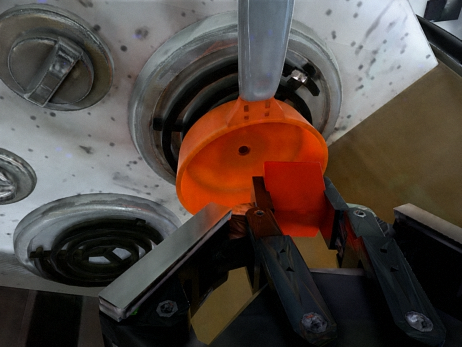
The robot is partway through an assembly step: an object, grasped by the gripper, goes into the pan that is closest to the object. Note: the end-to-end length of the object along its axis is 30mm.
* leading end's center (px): (287, 176)
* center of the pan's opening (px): (254, 179)
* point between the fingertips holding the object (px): (287, 192)
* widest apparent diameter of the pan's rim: 147 px
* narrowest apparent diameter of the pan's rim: 92 px
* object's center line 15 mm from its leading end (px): (290, 199)
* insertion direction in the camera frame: [-0.21, -0.73, 0.65]
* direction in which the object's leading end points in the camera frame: [0.01, -0.81, 0.59]
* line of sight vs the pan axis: 52°
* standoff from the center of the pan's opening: 5.8 mm
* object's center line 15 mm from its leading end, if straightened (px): (296, 197)
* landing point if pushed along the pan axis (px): (284, 169)
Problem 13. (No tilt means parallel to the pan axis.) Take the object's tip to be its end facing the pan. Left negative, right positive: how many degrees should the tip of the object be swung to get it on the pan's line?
-14°
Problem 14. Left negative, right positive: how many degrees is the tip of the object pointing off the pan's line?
14°
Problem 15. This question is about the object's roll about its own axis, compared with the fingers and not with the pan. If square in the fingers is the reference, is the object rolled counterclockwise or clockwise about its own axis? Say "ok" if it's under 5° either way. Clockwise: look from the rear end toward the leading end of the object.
ok
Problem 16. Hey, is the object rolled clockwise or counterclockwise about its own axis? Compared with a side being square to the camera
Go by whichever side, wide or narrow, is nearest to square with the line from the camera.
clockwise
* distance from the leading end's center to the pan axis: 18.1 mm
